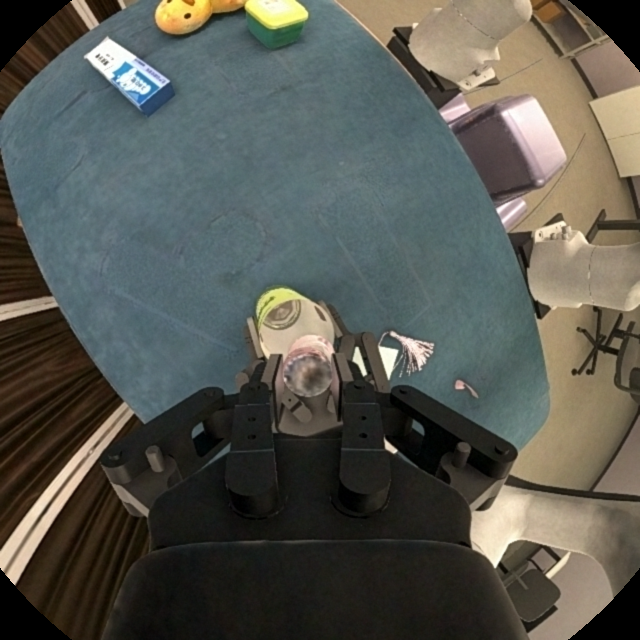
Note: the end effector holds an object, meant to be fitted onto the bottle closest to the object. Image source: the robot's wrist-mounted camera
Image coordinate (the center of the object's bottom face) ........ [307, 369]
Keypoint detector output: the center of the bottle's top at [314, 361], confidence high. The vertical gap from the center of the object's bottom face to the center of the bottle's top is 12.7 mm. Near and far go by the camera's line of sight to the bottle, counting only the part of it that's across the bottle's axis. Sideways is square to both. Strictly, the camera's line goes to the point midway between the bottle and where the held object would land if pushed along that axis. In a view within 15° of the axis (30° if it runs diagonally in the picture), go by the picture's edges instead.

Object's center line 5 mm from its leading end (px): [307, 373]
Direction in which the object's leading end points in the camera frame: [-0.04, -0.27, 0.96]
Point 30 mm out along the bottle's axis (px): [323, 379]
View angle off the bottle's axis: 21°
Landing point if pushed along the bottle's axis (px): [304, 362]
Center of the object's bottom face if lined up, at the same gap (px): [317, 368]

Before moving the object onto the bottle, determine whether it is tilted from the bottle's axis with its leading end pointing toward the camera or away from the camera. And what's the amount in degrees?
Toward, 2°

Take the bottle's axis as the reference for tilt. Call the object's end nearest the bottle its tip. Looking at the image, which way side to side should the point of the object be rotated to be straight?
Left

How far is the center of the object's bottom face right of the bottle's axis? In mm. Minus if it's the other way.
-5.9
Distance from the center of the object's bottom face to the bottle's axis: 6.3 mm
